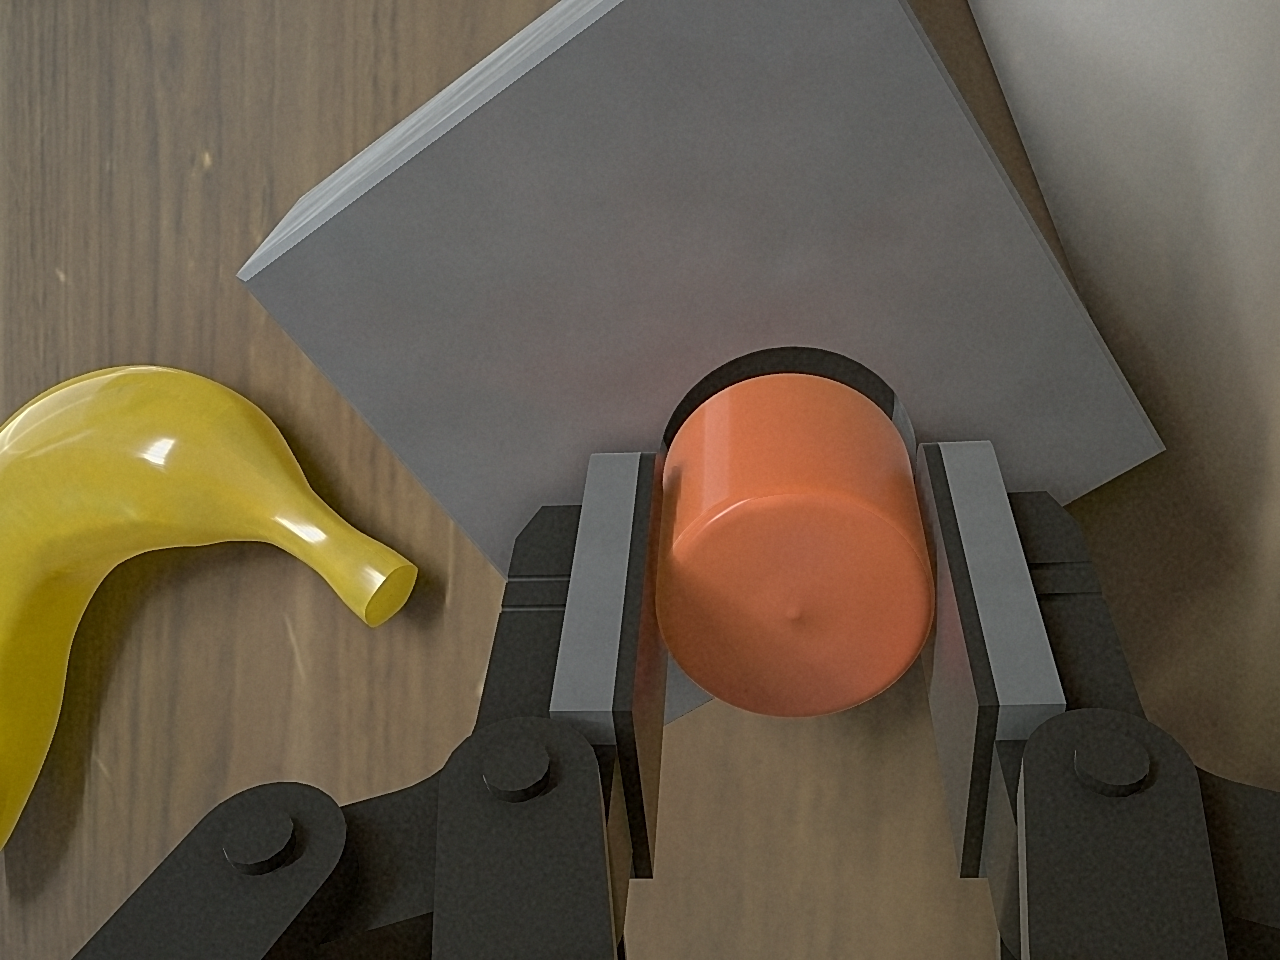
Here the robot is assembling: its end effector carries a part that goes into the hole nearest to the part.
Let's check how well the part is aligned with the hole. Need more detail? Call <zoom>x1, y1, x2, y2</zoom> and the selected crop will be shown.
<zoom>590, 260, 1050, 720</zoom>
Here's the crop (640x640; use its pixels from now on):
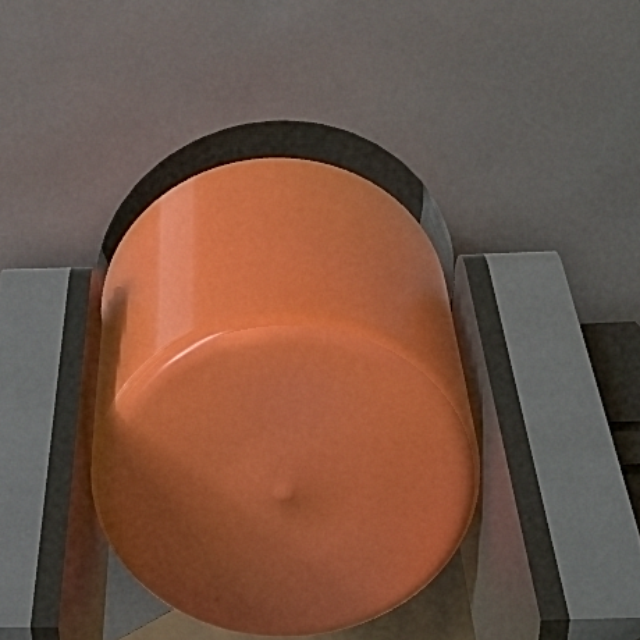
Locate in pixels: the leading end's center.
(272, 313)
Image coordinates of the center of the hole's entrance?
(274, 286)
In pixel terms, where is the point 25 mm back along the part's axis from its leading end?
(284, 493)
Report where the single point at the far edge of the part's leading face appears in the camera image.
(300, 455)
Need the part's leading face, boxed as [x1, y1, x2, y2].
[101, 156, 446, 457]
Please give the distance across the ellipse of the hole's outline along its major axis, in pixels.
359 px
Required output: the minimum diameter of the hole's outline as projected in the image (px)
314 px
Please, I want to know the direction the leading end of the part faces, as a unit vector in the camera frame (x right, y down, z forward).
[0.07, -0.48, 0.88]
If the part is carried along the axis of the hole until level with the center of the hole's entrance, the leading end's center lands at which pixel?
(271, 306)
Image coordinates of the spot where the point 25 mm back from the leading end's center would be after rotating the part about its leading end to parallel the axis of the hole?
(306, 490)
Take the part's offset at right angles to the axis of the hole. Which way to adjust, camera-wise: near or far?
Near.
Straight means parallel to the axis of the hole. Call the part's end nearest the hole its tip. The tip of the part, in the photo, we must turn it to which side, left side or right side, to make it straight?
left
